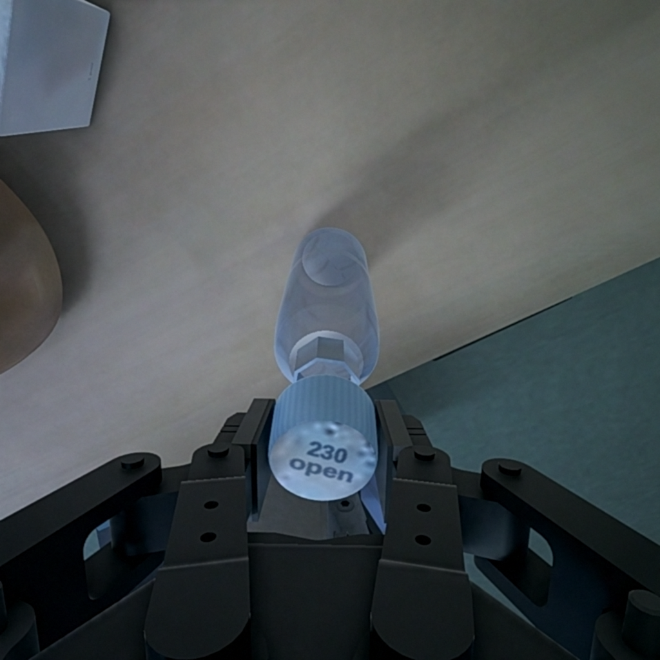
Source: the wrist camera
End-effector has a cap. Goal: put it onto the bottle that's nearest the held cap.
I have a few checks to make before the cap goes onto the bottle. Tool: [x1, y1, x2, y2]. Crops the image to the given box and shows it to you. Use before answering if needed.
[170, 280, 390, 500]
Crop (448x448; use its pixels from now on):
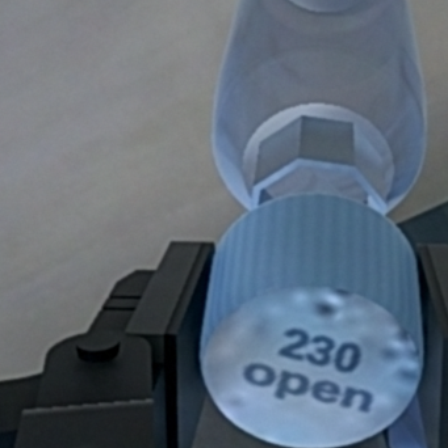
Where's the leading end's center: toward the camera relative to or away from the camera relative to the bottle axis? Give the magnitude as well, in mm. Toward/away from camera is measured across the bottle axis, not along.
toward, 9.6 mm
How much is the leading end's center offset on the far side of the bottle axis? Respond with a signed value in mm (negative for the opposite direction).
-9.6
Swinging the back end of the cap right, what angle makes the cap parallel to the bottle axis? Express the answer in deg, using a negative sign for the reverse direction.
0
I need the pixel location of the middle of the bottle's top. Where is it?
(316, 219)
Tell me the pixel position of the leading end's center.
(314, 275)
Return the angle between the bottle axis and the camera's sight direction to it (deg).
33 degrees
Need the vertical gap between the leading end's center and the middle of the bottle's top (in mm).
31.3 mm
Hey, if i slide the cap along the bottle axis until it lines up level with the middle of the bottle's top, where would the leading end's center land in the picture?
(318, 178)
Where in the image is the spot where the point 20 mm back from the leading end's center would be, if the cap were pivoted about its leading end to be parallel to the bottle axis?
(311, 358)
